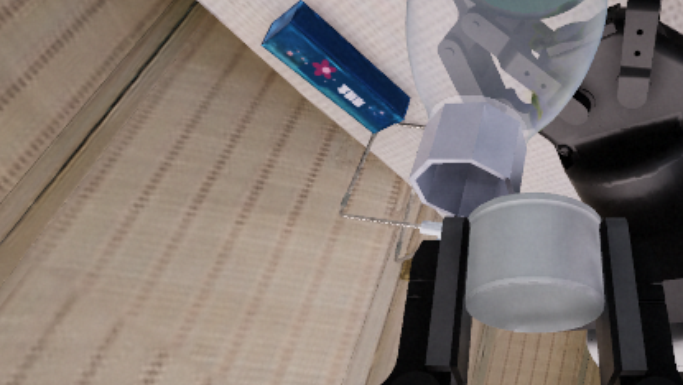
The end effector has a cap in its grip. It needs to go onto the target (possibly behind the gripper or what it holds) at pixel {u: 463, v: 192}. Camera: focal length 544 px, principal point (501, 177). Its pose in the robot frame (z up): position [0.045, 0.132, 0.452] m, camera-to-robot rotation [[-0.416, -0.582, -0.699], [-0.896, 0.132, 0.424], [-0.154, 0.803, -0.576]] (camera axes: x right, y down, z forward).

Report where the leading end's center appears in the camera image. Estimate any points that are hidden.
(533, 228)

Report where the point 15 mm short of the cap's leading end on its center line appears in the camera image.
(534, 284)

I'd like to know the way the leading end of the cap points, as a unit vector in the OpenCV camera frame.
[0.03, -0.82, 0.56]

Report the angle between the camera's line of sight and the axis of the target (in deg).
57

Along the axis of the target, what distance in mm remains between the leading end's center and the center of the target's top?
2.6 mm

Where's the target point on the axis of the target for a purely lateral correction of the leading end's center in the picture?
(461, 200)

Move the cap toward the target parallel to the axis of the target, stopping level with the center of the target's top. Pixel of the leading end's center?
(535, 219)

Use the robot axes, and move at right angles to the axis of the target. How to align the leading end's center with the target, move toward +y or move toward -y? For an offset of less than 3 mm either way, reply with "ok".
+y

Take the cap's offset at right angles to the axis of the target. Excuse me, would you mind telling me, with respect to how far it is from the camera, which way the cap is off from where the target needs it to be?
Too far from the camera

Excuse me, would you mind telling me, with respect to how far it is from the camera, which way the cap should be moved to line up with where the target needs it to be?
Nearer the camera

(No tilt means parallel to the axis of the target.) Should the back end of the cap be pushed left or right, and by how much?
Left, 7°

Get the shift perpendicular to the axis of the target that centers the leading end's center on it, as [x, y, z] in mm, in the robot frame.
[15.2, 12.8, 0.0]

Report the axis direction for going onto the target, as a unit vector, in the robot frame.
[0.00, 0.00, -1.00]

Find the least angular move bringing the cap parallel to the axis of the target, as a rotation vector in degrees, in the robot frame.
[-6, 4, 0]

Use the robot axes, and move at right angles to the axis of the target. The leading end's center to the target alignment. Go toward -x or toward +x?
+x
